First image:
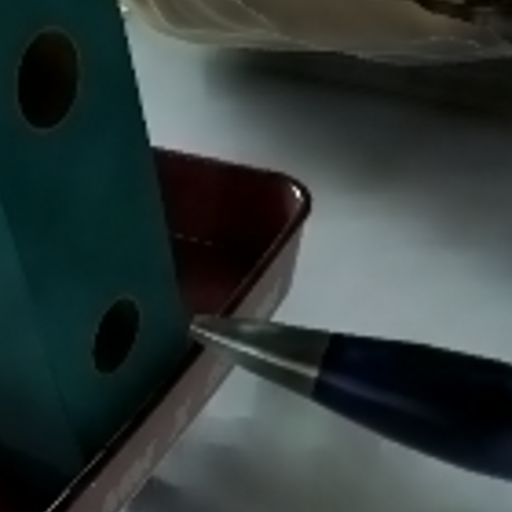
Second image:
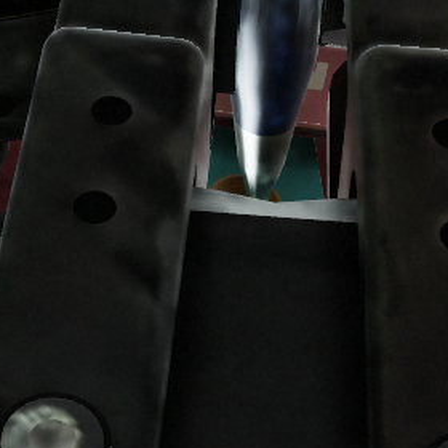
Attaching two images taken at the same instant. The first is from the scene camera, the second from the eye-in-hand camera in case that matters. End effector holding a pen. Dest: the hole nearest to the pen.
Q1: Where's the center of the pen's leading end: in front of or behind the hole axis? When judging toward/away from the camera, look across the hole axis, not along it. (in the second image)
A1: In front
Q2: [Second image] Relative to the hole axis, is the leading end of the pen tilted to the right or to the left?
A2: Right
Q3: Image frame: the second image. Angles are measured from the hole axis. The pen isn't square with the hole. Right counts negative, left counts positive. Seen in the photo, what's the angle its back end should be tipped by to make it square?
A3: -10°
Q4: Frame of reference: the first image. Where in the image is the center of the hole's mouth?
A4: (116, 336)
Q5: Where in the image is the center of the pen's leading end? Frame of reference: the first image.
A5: (193, 325)
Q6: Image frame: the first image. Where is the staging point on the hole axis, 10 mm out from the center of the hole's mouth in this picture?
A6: (189, 361)
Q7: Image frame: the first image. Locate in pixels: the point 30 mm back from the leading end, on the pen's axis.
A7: (457, 408)
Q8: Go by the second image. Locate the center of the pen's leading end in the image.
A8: (258, 197)
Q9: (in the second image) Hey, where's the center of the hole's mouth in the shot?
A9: (244, 207)
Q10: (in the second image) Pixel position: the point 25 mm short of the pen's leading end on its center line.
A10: (270, 51)
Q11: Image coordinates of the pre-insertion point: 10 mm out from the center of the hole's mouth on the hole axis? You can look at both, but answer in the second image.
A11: (259, 164)
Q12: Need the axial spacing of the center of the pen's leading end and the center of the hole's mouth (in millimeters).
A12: 10.7 mm
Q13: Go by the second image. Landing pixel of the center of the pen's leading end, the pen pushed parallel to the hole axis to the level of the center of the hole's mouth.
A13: (242, 243)
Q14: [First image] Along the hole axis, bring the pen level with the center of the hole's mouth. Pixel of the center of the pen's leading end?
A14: (113, 299)
